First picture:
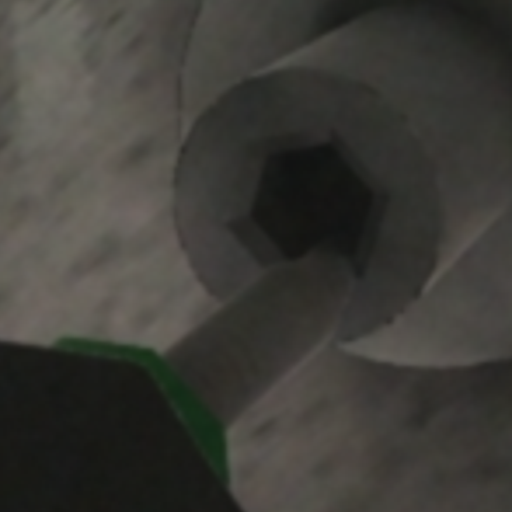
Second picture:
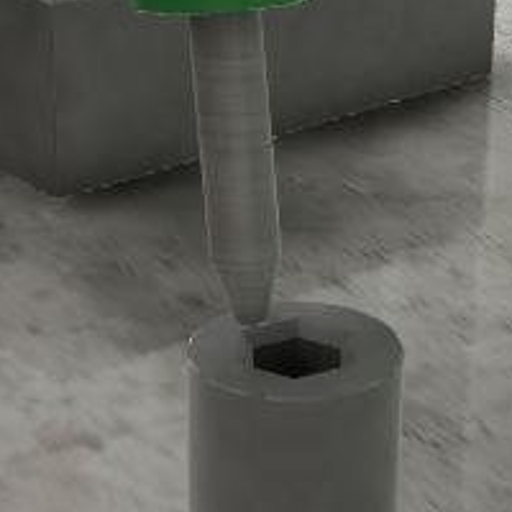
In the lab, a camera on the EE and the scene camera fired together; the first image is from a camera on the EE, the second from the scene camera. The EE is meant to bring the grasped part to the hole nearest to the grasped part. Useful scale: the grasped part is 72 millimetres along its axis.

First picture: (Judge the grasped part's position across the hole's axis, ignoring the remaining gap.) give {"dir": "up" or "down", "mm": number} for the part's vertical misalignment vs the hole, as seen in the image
{"dir": "down", "mm": 4}

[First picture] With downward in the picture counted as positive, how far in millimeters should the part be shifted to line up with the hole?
-4 mm

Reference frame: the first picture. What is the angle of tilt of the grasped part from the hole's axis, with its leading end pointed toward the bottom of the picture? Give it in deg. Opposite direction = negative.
-9

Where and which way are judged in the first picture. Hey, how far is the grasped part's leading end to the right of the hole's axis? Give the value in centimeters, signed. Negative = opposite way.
0.4

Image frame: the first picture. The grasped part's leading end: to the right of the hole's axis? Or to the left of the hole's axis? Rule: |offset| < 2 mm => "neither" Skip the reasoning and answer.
right

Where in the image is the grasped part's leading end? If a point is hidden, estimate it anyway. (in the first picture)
[337, 270]

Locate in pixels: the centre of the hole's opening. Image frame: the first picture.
[306, 209]

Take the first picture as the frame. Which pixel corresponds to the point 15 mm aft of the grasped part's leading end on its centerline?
[244, 349]

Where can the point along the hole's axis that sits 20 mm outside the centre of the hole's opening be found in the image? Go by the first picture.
[221, 272]

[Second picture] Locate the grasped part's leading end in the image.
[251, 322]

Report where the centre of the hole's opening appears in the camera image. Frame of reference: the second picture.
[296, 347]

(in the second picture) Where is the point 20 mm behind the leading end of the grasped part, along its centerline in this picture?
[234, 125]

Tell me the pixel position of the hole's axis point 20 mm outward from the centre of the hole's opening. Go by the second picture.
[299, 166]

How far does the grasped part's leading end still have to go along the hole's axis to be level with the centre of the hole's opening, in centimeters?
0.4 cm

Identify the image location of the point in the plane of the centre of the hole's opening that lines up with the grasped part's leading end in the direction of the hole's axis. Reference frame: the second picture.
[251, 359]

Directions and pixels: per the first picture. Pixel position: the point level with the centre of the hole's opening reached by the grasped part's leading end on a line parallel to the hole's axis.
[352, 257]
